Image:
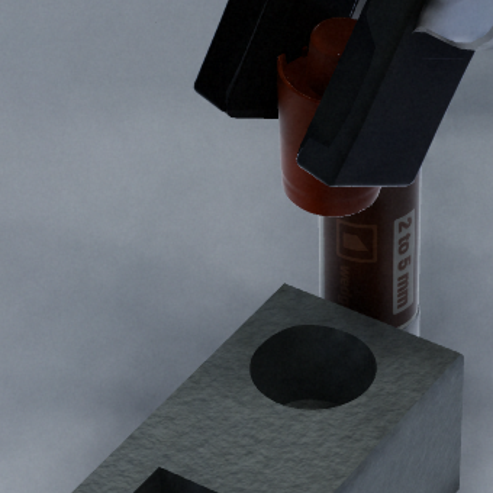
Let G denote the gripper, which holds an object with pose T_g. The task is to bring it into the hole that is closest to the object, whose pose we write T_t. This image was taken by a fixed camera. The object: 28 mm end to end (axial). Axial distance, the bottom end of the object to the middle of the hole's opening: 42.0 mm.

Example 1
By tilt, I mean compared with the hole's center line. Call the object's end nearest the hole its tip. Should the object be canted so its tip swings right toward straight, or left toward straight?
Right

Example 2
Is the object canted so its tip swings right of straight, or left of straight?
Left

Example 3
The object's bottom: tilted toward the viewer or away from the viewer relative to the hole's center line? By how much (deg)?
away, 4°

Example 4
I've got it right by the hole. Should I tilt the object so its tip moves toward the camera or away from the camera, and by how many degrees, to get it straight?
Tip toward the camera, 4°

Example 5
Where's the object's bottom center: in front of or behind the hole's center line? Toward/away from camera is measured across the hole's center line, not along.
in front

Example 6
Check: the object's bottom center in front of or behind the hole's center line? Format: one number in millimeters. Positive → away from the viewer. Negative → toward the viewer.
-7

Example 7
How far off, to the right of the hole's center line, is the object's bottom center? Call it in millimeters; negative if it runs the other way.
3

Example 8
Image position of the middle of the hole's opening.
(312, 366)

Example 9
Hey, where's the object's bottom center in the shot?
(331, 184)

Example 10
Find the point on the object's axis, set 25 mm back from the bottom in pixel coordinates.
(341, 53)

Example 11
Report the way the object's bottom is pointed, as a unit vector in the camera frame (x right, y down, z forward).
[-0.04, 0.67, 0.74]

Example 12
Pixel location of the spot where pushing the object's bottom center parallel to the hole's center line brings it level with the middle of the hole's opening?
(332, 393)
